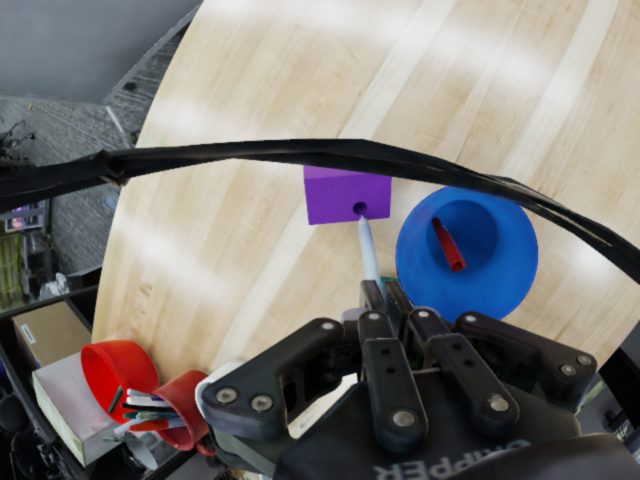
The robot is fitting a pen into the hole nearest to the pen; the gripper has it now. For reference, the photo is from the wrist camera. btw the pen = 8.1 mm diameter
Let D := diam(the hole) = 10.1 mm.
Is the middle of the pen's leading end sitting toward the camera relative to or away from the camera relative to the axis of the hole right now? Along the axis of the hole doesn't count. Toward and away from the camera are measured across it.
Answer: away
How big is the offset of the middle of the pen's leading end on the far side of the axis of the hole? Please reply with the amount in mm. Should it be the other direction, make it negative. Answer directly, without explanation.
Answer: +5
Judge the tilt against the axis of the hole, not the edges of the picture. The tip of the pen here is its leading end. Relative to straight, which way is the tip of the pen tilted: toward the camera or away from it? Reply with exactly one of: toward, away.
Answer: toward
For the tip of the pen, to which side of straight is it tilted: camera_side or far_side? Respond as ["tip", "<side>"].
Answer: ["tip", "camera_side"]
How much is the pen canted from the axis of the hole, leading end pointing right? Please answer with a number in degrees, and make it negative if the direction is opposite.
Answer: +4
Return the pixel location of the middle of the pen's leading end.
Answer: (362,215)
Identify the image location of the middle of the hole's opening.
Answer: (360,208)
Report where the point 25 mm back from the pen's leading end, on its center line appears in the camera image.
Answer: (366,239)
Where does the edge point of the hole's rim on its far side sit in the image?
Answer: (361,214)
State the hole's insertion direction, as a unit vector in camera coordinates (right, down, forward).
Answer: [-0.06, -0.59, 0.81]
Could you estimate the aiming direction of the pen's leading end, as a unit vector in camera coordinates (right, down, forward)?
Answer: [-0.01, -0.67, 0.74]
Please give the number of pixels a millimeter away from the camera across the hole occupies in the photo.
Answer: 1.3
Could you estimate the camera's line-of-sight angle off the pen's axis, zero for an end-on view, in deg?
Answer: 38
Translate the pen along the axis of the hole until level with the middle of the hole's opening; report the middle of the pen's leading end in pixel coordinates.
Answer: (361,214)
